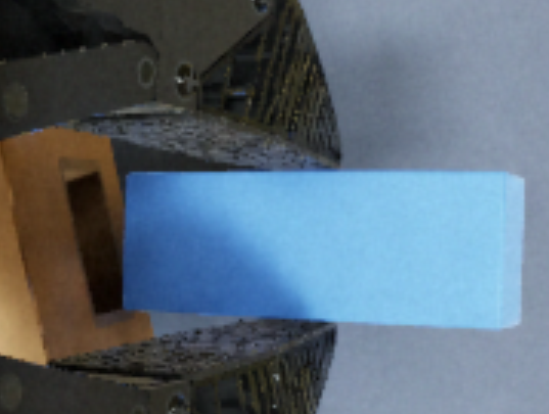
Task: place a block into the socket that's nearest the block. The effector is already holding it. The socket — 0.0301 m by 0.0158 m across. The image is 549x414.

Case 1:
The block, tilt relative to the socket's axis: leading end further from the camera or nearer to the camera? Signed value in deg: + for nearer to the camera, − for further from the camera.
-12
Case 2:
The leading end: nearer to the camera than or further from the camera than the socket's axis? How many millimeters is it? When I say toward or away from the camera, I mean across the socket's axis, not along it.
further, 8.6 mm
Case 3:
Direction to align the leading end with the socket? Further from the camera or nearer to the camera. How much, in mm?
nearer, 8.6 mm
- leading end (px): [141, 242]
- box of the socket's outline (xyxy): [63, 170, 129, 316]
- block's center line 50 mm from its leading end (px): [348, 246]
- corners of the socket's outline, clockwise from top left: [63, 170], [98, 170], [129, 307], [95, 316]
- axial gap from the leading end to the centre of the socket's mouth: 6.3 mm
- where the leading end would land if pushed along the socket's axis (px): [117, 249]
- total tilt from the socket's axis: 18°
